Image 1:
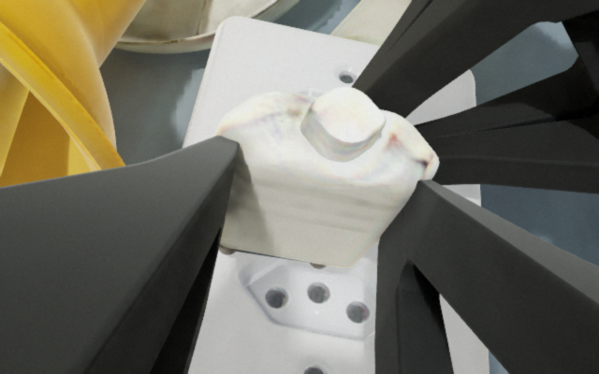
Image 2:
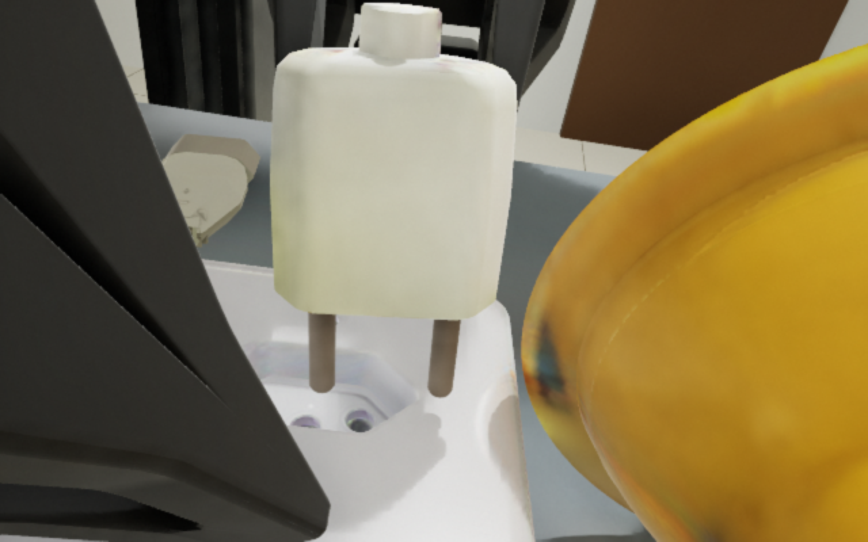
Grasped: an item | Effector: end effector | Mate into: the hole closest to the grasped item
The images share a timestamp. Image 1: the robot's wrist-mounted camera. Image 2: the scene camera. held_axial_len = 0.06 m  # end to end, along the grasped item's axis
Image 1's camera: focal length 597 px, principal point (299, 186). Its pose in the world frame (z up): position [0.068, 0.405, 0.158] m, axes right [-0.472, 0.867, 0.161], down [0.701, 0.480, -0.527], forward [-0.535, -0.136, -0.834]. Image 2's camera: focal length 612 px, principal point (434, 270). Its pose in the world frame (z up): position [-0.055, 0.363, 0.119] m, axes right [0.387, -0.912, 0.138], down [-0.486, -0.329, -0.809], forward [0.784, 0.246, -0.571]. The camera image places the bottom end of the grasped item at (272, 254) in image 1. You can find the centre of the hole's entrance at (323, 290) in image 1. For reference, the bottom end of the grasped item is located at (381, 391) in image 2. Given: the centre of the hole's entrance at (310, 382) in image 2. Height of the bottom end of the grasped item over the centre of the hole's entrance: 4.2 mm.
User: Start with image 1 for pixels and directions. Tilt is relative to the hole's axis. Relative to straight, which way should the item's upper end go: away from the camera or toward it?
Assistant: Its upper end should go away from the camera.
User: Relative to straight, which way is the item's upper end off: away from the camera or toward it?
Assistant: Its upper end is off toward the camera.
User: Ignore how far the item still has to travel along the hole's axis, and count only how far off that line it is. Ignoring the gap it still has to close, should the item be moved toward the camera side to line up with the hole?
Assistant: Yes
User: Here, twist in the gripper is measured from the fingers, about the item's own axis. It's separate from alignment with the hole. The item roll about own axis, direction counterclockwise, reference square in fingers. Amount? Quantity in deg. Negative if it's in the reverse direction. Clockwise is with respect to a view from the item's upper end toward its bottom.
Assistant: 3
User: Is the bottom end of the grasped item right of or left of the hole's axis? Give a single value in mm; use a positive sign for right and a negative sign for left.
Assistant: -13
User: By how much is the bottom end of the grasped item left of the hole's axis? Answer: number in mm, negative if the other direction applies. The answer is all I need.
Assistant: 13
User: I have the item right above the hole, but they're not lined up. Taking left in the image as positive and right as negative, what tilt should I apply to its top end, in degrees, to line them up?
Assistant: 5°
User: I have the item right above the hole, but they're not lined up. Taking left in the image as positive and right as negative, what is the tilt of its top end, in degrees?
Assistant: -5°
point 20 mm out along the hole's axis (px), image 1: (344, 250)
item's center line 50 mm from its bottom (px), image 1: (329, 149)
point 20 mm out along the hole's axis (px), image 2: (313, 293)
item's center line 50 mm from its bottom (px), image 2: (397, 89)
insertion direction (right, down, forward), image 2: [-0.14, 0.81, 0.57]
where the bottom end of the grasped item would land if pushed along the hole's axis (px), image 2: (379, 408)
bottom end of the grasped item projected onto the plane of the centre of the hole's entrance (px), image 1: (270, 262)
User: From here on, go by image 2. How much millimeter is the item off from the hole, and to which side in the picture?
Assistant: 12 mm to the right
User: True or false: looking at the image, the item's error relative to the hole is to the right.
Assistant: True
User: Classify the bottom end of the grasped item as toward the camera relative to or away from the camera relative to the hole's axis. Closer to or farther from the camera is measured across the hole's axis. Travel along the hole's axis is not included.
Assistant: toward
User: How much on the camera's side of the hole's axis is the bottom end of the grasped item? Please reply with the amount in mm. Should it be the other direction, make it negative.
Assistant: 5
